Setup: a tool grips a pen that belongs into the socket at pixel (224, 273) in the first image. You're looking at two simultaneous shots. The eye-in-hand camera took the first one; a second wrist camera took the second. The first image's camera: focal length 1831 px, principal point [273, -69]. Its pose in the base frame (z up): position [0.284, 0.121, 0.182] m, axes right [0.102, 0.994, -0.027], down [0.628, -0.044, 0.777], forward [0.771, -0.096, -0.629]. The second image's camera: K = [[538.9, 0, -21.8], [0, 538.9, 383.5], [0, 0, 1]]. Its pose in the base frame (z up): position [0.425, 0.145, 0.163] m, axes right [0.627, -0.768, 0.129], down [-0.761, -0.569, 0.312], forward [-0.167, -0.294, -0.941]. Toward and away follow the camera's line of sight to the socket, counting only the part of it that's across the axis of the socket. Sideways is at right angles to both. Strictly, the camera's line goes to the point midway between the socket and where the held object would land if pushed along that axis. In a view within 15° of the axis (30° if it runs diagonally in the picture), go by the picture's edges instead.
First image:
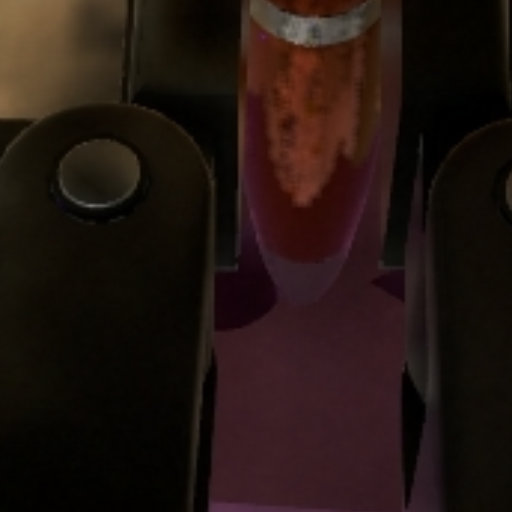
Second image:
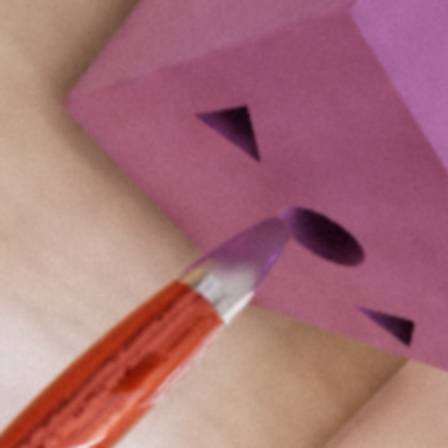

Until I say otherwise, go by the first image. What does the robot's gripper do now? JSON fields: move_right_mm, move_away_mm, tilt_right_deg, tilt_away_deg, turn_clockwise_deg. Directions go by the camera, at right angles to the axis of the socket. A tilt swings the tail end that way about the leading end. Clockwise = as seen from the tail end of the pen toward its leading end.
{"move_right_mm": -7.7, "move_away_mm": 6.8, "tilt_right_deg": -6, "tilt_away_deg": 2, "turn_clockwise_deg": 0}
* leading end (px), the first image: [302, 290]
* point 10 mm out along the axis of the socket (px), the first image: [212, 227]
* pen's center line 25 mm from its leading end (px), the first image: [308, 165]
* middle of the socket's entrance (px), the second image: [320, 237]
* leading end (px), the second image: [281, 226]
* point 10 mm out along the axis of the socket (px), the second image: [272, 290]
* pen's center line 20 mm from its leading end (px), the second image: [171, 329]
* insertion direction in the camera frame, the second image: [0.63, -0.76, -0.17]
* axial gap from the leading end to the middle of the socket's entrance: 5.0 mm
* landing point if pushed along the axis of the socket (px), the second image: [307, 196]
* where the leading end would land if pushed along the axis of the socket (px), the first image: [306, 312]

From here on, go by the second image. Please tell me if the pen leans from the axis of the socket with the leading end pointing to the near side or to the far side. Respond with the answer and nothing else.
far side

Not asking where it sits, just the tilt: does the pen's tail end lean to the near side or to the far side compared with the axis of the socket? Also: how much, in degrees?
4.0° to the near side

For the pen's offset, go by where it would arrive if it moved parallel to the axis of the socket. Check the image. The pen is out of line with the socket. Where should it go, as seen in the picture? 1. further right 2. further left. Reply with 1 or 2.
1

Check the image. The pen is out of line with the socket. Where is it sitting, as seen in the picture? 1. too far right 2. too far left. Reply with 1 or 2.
2
